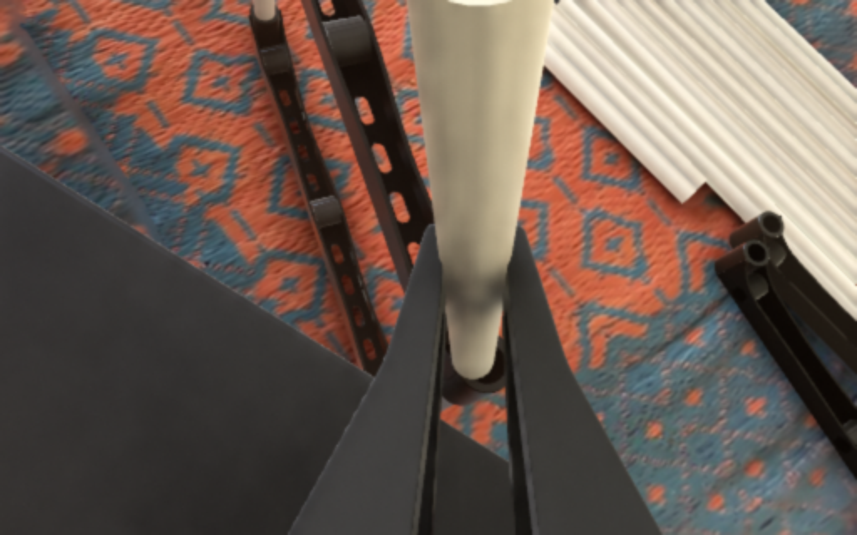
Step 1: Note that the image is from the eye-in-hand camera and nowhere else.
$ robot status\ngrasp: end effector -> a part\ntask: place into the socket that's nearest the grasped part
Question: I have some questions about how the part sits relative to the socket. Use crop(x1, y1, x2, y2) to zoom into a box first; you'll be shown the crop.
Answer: crop(420, 280, 590, 450)
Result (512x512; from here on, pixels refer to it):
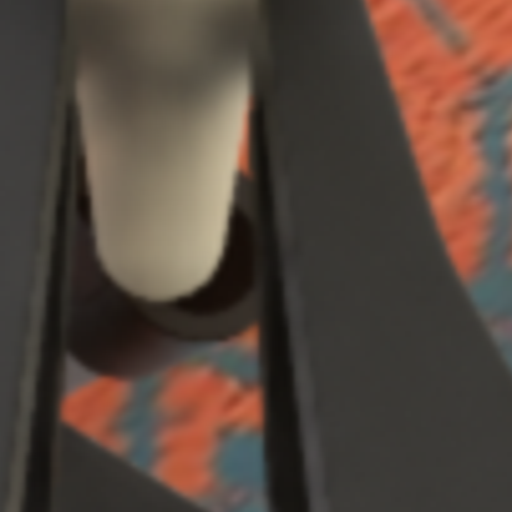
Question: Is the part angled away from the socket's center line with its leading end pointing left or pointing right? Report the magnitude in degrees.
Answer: right, 13°
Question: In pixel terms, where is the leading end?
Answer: x=159, y=237
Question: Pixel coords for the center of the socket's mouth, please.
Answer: x=199, y=252
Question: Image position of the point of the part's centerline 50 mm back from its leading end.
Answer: x=162, y=121
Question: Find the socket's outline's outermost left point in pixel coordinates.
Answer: x=138, y=250
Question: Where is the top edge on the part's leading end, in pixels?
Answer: x=158, y=175
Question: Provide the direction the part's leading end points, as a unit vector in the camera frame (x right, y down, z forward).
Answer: [0.06, 0.32, 0.95]
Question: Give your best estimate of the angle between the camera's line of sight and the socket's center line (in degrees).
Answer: 18°
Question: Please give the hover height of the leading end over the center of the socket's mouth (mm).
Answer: 5.0 mm
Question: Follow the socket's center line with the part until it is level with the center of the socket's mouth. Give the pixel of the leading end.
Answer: x=149, y=245
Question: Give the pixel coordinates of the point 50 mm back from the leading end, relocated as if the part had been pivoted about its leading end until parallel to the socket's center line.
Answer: x=301, y=123
